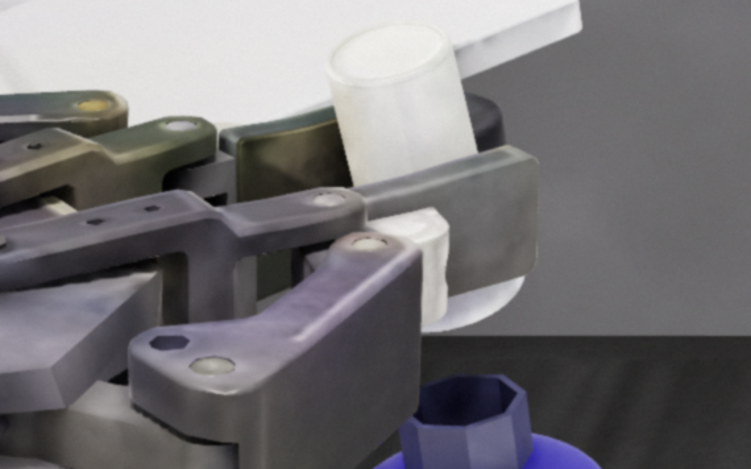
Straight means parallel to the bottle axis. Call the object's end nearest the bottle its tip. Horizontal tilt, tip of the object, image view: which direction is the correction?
Left

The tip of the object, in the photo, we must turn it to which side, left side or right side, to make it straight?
left

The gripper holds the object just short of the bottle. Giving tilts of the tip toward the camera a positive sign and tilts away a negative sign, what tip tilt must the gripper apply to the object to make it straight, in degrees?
+8°

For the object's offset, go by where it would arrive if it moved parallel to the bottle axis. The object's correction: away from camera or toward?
Away from the camera.

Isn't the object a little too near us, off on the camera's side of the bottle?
Yes

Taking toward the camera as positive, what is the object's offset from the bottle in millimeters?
3.3 mm
